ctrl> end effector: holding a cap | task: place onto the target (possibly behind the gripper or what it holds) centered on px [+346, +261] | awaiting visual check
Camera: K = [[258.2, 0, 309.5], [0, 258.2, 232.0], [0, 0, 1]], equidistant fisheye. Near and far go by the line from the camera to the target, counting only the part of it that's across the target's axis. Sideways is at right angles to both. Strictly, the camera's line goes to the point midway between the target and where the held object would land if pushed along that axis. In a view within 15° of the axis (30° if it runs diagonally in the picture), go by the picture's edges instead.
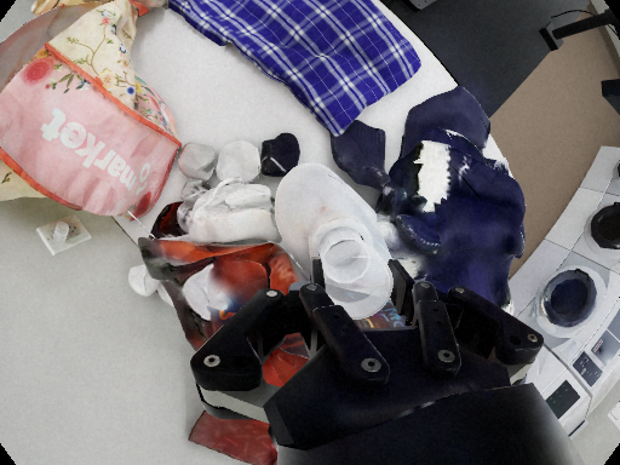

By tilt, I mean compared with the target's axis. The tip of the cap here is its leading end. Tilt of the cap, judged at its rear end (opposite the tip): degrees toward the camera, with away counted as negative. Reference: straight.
4.4°
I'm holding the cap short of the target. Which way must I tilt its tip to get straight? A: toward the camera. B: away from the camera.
A
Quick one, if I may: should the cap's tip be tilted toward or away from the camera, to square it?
Toward
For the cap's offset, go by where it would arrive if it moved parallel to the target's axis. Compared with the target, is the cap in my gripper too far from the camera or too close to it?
It's too close to the camera.
